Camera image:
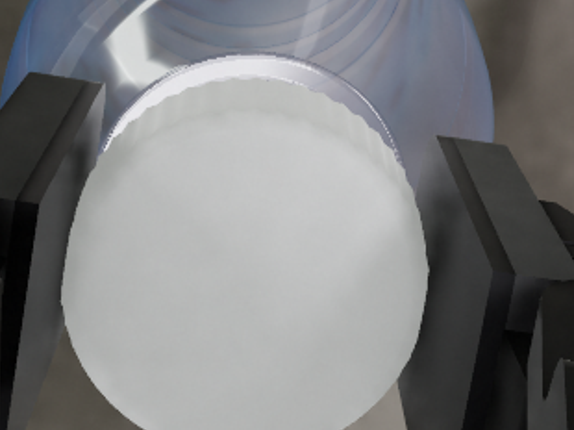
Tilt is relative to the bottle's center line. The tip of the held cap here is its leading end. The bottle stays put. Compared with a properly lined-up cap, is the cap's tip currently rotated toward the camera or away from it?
The tip is rotated 6° away from the camera.
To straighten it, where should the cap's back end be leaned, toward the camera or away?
It should be leaned away from the camera.
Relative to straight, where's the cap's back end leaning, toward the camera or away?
It's leaning toward the camera.
